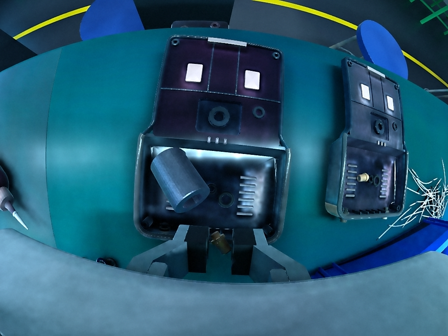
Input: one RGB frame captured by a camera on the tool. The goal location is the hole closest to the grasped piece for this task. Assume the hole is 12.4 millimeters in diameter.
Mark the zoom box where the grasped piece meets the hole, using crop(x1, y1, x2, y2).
crop(150, 170, 260, 280)
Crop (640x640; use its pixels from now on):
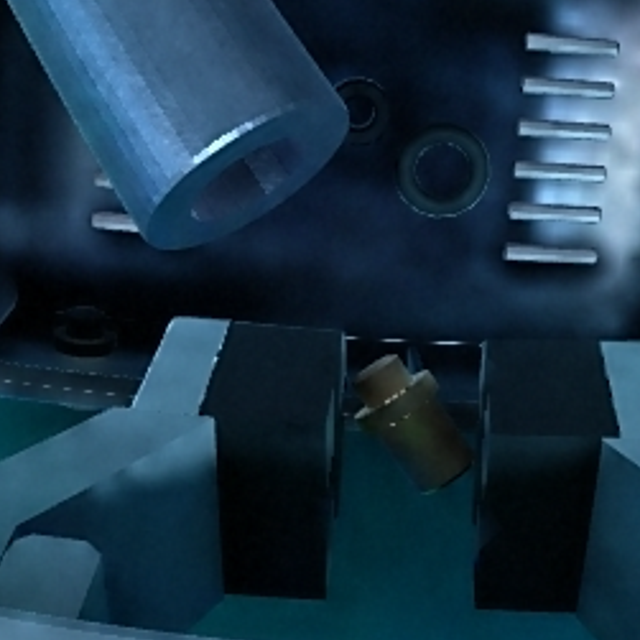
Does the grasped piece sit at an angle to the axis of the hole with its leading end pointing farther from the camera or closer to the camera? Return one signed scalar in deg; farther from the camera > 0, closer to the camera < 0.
-14
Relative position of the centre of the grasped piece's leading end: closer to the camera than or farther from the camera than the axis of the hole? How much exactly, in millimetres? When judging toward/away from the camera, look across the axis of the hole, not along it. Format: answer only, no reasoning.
farther, 1.7 mm
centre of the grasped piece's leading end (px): [371, 366]
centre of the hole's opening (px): [250, 180]
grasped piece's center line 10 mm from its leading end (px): [435, 459]
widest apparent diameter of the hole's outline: 135 px
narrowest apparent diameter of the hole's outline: 45 px
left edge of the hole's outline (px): [192, 217]
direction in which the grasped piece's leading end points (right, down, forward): [-0.55, -0.82, 0.15]
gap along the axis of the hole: 19.8 mm
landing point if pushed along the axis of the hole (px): [250, 187]
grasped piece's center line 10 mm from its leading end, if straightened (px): [438, 459]
